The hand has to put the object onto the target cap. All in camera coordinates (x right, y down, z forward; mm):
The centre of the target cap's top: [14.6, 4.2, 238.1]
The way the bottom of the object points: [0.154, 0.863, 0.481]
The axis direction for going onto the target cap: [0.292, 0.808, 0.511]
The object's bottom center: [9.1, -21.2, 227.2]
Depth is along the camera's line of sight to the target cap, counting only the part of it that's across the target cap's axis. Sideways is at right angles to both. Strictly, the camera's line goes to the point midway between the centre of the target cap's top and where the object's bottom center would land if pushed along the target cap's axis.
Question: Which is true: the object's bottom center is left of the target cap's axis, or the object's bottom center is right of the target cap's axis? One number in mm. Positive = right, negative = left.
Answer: 3.2
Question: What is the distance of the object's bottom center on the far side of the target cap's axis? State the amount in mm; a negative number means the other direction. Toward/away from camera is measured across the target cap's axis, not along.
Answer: 4.0
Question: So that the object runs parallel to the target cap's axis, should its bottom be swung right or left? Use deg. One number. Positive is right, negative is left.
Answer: 8.4
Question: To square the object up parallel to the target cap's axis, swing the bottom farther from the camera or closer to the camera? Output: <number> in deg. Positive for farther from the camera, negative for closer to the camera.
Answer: 2.2
